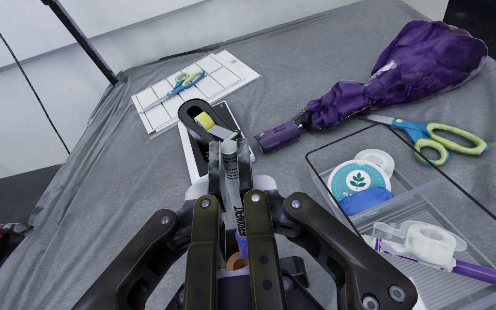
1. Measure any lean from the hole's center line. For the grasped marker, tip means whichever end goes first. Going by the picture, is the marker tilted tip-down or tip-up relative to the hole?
tip-down
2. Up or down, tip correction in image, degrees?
Up 1.7°
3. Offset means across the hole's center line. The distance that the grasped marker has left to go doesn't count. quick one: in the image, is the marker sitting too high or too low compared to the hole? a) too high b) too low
a
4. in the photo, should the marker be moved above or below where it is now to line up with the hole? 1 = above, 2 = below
2
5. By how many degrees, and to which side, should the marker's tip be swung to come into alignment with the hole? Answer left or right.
10.6 degrees, right
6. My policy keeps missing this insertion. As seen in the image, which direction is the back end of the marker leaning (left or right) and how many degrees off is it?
Right, 10.6 degrees
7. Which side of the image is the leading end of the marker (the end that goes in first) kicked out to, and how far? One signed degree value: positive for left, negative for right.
10.6°
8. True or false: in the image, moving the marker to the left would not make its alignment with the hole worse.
True
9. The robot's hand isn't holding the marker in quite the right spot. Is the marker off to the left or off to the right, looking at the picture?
It's off to the right.
